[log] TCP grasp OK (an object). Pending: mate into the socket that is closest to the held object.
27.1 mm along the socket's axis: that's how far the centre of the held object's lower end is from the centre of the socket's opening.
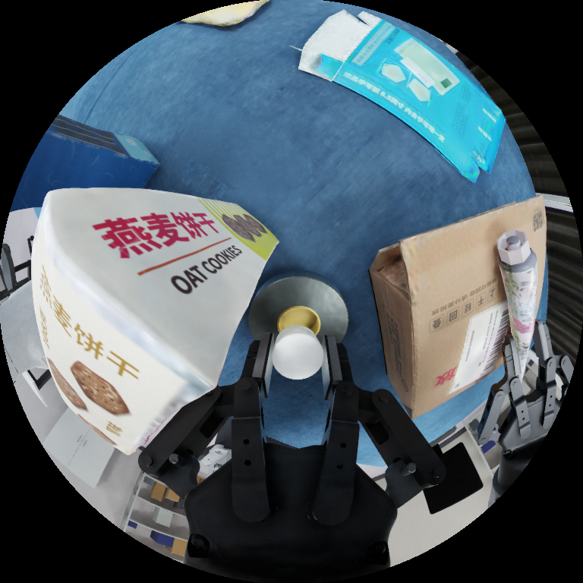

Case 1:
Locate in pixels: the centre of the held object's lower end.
[296, 344]
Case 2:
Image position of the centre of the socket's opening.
[298, 325]
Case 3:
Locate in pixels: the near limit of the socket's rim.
[298, 307]
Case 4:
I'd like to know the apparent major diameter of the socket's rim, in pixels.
40
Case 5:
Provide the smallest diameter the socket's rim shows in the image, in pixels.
34
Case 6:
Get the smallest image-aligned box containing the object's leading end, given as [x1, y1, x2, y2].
[275, 324, 317, 362]
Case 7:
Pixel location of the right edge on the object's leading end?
[317, 343]
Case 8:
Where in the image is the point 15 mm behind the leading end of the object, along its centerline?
[297, 352]
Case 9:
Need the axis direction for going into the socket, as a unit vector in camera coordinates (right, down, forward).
[0.01, -0.37, 0.93]
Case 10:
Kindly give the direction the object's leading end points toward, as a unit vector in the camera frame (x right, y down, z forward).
[-0.02, -0.13, 0.99]
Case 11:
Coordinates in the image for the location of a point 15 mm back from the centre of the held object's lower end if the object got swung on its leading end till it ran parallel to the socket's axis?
[296, 357]
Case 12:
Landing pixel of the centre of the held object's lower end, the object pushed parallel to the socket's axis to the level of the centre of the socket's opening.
[295, 325]
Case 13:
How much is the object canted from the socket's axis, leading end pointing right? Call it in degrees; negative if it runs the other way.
-2
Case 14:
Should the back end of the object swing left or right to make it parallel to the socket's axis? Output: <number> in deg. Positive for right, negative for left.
-2
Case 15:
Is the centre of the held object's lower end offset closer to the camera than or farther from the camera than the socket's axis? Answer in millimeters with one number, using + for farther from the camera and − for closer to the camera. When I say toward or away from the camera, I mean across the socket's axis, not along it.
0
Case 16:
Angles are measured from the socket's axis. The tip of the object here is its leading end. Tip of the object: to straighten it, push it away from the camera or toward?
Toward
